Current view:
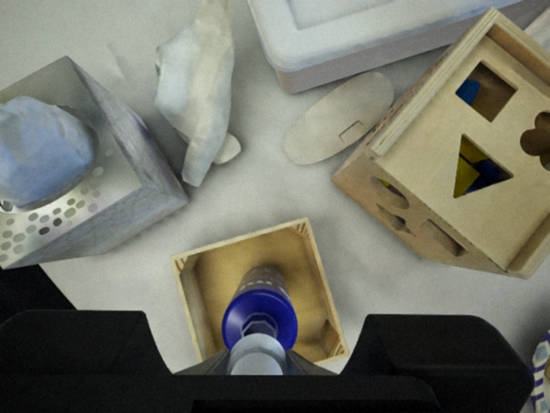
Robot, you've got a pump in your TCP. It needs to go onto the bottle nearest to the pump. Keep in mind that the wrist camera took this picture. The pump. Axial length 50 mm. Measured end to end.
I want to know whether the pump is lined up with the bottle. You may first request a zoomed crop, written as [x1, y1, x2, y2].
[180, 273, 320, 413]
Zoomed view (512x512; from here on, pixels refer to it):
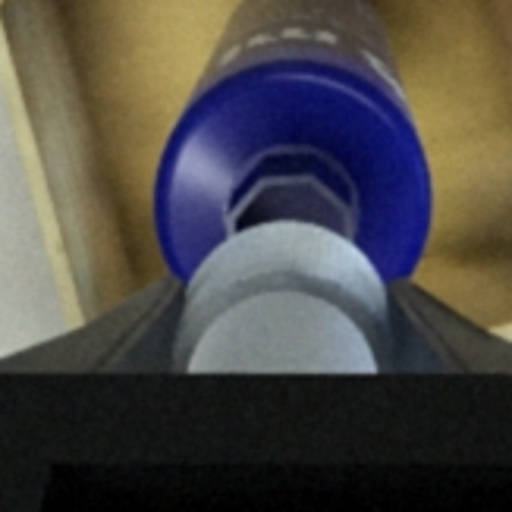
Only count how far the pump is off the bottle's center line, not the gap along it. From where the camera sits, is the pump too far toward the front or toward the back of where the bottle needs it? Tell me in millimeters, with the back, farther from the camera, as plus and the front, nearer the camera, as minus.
-2.1 mm
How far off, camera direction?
2.1 mm too close to the camera.
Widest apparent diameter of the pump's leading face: 224 px
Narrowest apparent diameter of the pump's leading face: 214 px
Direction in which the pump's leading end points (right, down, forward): [-0.03, 0.08, 1.00]
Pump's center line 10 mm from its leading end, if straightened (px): [283, 366]
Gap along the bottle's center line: 40.8 mm
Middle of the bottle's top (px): [290, 240]
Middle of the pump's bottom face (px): [285, 331]
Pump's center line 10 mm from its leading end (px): [283, 365]
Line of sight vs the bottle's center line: 18°
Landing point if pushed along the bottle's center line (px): [292, 227]
